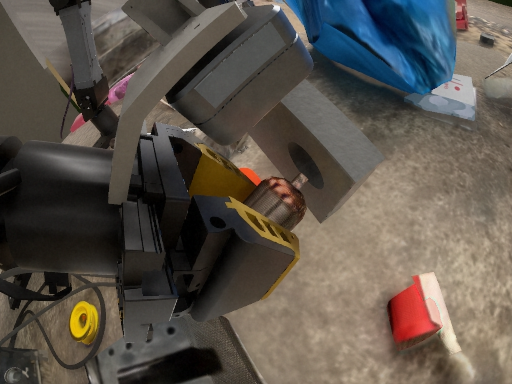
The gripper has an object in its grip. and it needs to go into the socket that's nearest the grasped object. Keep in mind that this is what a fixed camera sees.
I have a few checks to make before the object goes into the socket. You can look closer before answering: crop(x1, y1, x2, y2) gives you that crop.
crop(230, 130, 350, 250)
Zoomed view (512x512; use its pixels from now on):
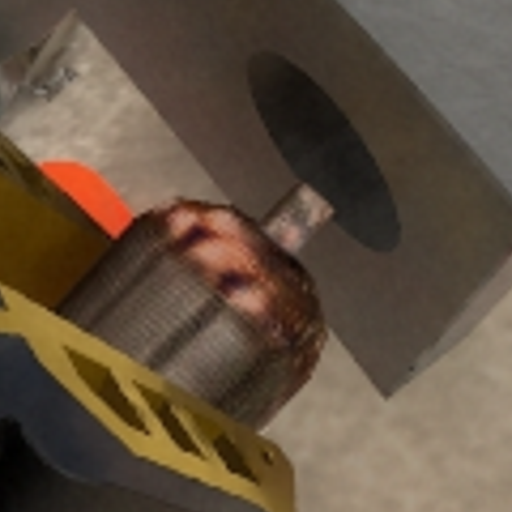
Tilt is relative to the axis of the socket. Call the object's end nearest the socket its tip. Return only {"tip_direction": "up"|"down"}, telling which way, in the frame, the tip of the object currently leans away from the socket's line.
{"tip_direction": "up"}
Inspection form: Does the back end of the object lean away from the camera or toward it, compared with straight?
The back end leans 16° away from the camera.
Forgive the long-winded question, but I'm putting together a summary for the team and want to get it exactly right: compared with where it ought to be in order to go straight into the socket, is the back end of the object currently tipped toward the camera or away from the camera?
Away
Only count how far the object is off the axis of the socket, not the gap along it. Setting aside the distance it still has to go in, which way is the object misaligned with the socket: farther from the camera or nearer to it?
Farther
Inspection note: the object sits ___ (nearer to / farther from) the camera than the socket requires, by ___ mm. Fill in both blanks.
Farther from, 5 mm
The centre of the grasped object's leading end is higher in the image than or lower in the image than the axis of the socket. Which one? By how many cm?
0.4 cm lower
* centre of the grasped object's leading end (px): [317, 194]
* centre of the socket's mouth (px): [320, 153]
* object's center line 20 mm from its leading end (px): [223, 296]
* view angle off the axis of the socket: 72 degrees
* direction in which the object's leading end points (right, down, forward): [0.66, -0.73, -0.19]
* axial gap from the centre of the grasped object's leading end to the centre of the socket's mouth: 0.2 cm
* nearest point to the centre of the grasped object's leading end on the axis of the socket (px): [307, 162]
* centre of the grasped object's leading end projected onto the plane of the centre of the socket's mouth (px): [329, 185]
